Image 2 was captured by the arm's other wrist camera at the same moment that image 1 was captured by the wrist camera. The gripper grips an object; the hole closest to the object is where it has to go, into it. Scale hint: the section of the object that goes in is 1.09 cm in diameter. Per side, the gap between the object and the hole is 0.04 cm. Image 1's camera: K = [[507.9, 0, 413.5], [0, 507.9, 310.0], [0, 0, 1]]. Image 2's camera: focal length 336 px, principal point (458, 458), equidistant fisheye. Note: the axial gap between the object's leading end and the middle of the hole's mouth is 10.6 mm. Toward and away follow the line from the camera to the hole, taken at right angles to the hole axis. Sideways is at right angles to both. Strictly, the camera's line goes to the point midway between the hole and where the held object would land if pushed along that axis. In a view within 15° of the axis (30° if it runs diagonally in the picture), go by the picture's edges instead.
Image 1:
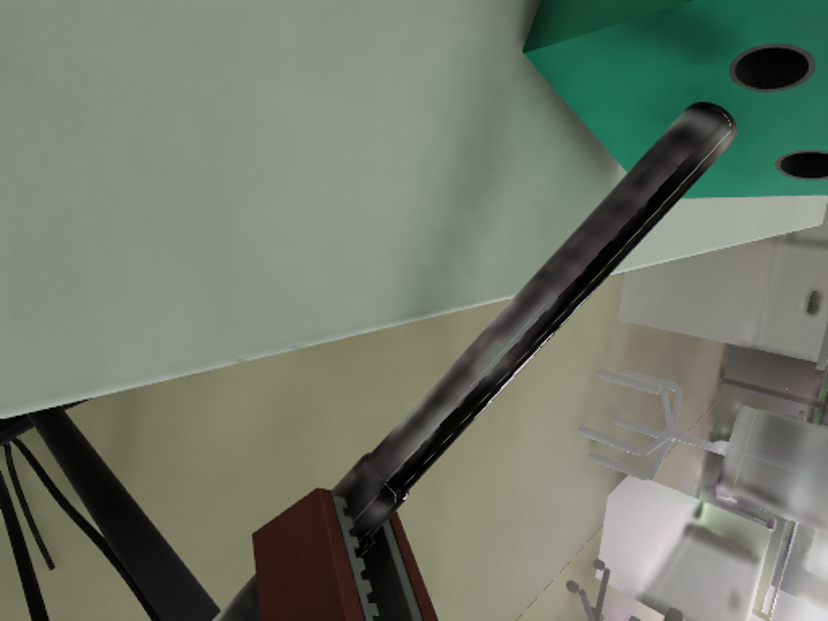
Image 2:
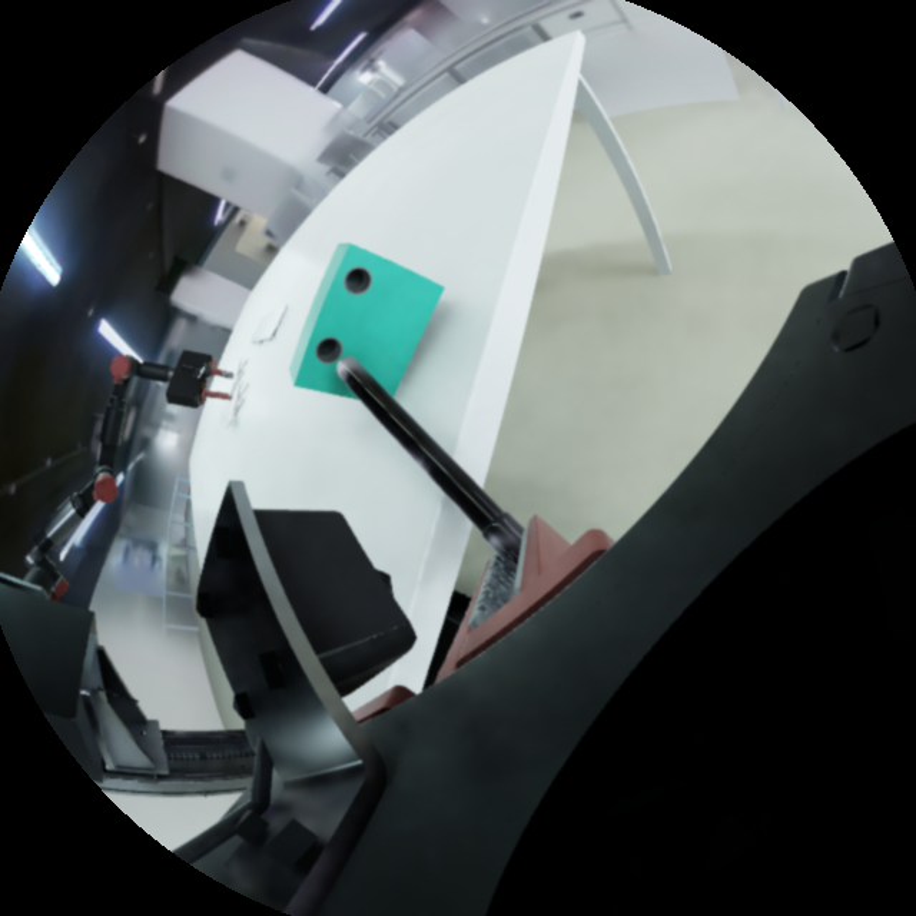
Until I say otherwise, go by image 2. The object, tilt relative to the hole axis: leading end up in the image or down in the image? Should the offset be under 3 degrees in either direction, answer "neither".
Up
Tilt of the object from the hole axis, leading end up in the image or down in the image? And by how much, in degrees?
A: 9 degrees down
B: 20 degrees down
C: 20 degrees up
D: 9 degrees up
C
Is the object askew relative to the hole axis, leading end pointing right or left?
Left
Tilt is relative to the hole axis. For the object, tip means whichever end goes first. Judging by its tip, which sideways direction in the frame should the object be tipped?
Right
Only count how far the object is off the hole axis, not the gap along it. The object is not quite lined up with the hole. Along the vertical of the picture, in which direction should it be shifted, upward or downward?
Upward
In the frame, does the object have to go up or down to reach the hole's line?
It has to go up in the frame.
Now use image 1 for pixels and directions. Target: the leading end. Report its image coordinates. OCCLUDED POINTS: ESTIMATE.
(715, 118)
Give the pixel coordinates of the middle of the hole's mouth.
(770, 69)
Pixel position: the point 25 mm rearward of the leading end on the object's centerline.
(625, 216)
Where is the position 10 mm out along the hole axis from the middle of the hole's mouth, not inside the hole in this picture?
(755, 116)
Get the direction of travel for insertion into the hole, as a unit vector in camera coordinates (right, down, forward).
[0.35, -0.93, 0.10]
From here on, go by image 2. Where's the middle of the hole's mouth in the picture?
(329, 350)
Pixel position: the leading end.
(344, 364)
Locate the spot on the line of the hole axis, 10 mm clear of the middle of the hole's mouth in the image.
(333, 356)
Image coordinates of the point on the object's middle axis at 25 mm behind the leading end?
(374, 396)
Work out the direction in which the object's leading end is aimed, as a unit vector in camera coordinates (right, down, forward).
[-0.67, -0.68, 0.29]
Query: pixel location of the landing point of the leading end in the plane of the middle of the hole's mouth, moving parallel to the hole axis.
(339, 357)
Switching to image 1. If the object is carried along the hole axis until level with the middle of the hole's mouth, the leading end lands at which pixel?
(731, 69)
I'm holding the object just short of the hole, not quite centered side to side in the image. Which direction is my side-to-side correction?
Rightward.
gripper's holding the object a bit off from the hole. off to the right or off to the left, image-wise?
to the left
